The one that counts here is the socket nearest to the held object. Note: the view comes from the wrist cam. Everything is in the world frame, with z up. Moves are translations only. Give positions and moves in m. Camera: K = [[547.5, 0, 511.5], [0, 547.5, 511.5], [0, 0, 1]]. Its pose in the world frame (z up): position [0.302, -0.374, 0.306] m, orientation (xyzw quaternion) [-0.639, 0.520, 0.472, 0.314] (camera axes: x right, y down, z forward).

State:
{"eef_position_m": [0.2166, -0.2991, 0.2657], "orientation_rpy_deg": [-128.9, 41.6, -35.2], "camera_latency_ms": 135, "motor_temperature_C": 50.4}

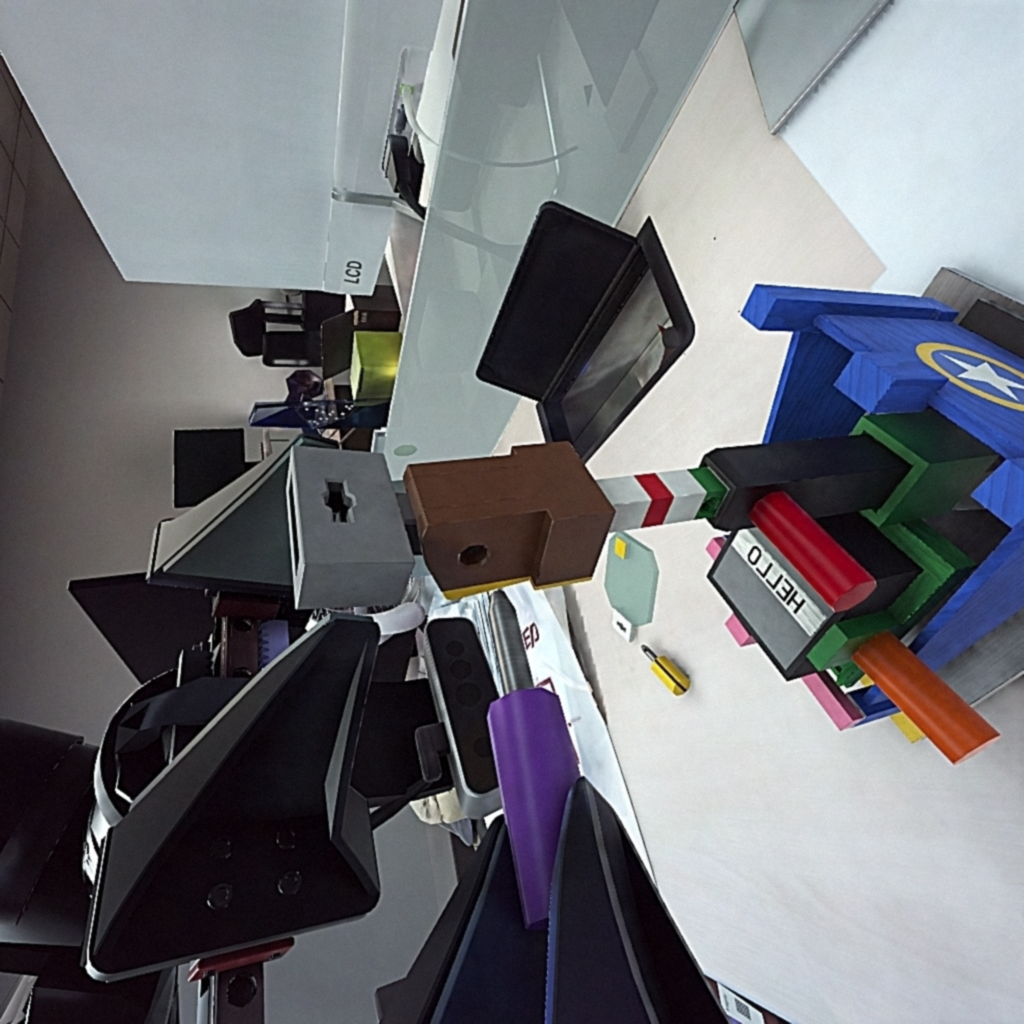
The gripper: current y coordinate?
-0.2991
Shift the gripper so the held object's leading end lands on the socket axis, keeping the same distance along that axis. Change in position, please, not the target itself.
[0.0022, -0.0011, 0.0032]
